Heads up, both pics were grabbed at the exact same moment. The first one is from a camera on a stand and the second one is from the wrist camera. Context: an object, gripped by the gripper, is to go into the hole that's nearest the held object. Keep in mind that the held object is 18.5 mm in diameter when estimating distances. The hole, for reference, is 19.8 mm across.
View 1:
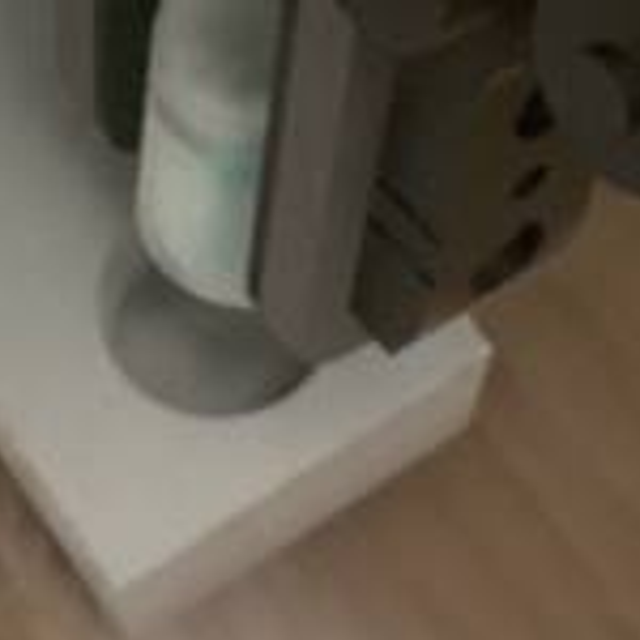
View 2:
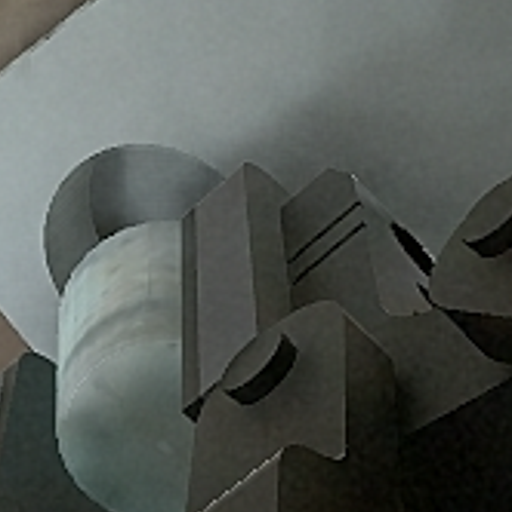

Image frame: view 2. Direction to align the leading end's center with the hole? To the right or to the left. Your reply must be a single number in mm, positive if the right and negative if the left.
-4.4
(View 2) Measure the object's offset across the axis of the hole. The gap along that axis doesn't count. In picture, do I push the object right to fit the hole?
No
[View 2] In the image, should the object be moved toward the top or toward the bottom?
Top
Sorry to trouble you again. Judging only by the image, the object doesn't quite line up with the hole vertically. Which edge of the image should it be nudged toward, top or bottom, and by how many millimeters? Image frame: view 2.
Top, 2.7 mm
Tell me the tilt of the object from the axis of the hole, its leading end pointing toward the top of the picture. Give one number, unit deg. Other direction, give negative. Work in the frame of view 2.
0.9
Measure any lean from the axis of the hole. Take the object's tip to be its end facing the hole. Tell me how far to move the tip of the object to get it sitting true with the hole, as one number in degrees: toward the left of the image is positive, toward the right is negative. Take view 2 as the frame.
-15.9°
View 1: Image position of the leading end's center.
(256, 211)
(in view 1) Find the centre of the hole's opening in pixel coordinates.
(217, 301)
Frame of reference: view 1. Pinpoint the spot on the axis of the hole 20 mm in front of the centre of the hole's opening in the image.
(213, 203)
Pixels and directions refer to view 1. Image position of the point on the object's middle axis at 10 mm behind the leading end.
(262, 124)
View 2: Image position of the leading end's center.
(171, 324)
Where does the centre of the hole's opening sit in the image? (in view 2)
(152, 252)
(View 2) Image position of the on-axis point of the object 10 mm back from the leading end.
(168, 376)
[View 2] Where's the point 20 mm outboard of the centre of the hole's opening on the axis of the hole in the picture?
(74, 341)
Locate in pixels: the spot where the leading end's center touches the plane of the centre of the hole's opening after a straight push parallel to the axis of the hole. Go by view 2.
(201, 286)
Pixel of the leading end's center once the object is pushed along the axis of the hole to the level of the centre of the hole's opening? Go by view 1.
(256, 253)
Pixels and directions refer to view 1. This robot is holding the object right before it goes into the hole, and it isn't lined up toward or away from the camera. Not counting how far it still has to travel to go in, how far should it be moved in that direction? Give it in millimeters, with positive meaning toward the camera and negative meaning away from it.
+4.0 mm
